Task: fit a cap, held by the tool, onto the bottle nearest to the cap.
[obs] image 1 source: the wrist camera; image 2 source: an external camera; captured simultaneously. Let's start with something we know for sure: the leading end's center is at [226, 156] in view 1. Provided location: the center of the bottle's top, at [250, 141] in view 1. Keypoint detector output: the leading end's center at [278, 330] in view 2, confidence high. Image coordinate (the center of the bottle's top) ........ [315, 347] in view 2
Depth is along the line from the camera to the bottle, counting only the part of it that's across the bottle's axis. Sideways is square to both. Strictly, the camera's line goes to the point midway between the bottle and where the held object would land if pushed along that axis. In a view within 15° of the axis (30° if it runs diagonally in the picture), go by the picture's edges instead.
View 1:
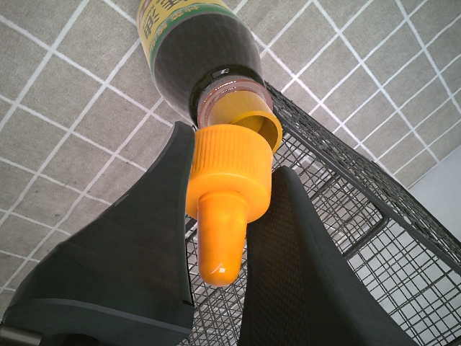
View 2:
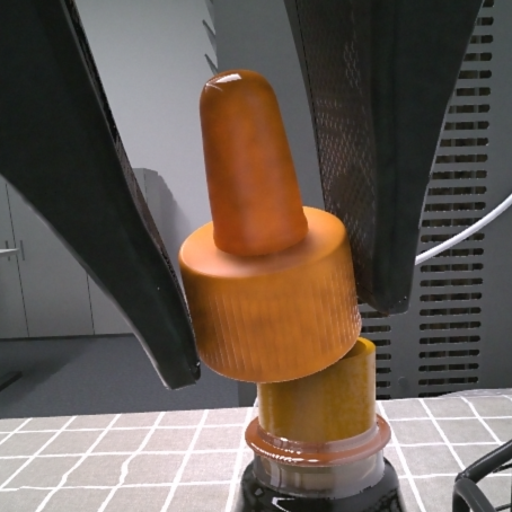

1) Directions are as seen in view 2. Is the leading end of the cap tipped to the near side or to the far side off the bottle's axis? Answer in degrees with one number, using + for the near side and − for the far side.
-21

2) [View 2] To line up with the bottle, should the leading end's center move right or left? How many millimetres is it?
Right, 7.2 mm

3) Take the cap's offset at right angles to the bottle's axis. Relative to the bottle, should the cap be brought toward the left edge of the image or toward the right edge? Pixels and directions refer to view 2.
It should be brought toward the right edge.

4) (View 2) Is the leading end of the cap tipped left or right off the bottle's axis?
Right

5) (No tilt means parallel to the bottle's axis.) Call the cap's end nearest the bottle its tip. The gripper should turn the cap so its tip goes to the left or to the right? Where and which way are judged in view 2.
So the tip goes to the left.

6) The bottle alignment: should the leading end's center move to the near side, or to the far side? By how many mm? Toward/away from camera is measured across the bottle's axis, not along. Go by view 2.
Far side, 8.0 mm

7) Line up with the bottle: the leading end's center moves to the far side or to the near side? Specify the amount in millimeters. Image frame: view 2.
Far side, 8.0 mm
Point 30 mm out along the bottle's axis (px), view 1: [282, 194]
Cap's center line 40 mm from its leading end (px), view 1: [220, 263]
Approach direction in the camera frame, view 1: [-0.28, -0.61, 0.74]
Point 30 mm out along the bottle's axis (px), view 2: [311, 200]
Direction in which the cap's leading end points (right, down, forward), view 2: [0.12, 0.82, 0.56]
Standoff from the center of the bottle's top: 5.8 mm
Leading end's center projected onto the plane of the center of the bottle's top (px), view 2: [279, 359]
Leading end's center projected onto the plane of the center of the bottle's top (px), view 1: [222, 147]

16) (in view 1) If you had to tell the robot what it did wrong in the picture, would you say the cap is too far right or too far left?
I'd say it's too far left.

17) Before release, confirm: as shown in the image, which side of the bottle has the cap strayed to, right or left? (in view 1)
Left
